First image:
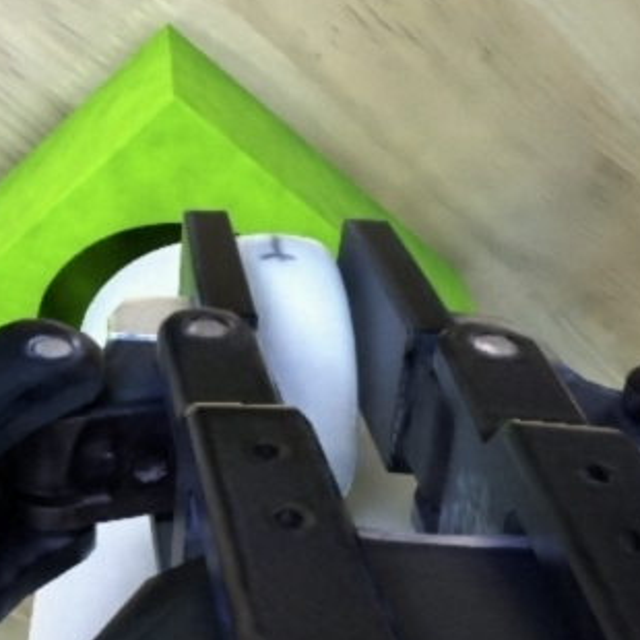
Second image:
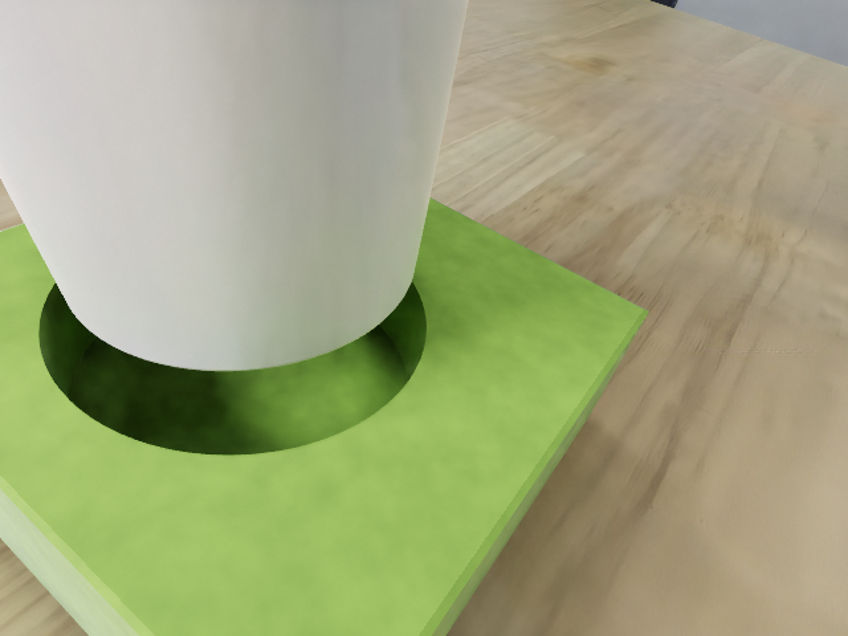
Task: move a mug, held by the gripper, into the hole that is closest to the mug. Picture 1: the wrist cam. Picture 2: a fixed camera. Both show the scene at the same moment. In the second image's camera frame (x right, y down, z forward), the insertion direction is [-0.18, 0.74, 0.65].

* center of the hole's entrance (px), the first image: (174, 336)
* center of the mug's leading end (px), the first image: (211, 350)
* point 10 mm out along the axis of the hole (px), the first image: (175, 363)
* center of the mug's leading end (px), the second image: (250, 255)
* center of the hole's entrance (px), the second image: (249, 303)
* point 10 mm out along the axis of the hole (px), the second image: (248, 264)
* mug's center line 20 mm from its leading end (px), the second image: (240, 167)
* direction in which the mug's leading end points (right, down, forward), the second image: [-0.10, 0.75, 0.66]
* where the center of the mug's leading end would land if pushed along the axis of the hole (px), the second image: (250, 275)
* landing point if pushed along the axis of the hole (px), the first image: (210, 336)

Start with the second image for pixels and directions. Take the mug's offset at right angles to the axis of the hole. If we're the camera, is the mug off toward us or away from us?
away from us
